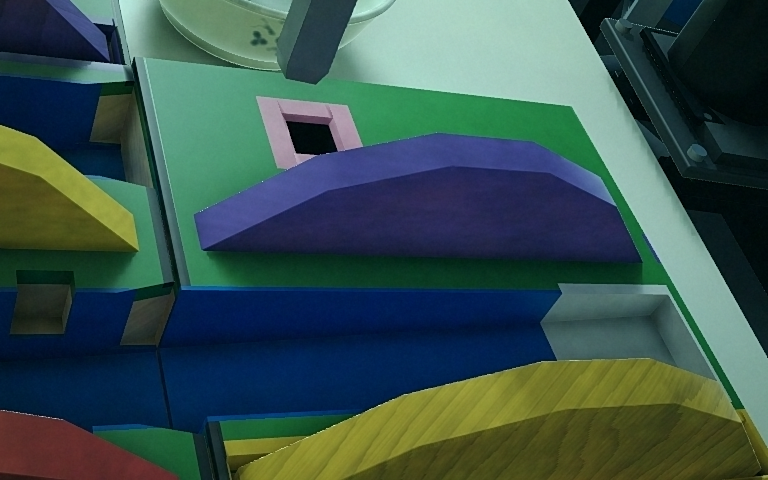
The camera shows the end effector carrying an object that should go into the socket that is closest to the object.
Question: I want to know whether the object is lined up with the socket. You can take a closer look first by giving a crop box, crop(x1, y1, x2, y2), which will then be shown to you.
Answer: crop(120, 0, 370, 250)
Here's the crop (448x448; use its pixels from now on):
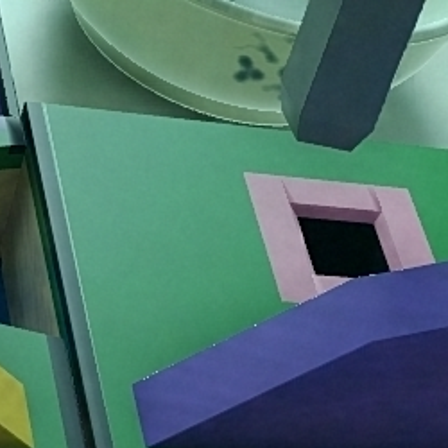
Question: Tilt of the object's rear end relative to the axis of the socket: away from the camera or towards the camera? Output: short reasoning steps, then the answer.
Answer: If it were straight, the object would be seen about 55° from end-on
It's seen about 67° from end-on
Its rear end leans 67 - 55 = 12° away from the camera, so its bottom points towards the camera
=> away
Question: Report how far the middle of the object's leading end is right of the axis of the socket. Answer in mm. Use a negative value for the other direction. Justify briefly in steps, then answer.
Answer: Bottom at [316, 132], socket at [348, 242]
Gap along the axis ≈ 13.9 mm
Pushed straight in, it lands at [283, 214]
Its miss has a component of 70.2 px left
Scale that way ≈ 7.68 px/mm
Offset = 70.2 / 7.68 = 9.1 mm
=> -9.1
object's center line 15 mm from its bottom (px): [356, 26]
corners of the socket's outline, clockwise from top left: [293, 205], [379, 213], [403, 278], [314, 272]
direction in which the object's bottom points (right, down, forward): [-0.37, 0.78, 0.50]
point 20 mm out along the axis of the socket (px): [399, 125]
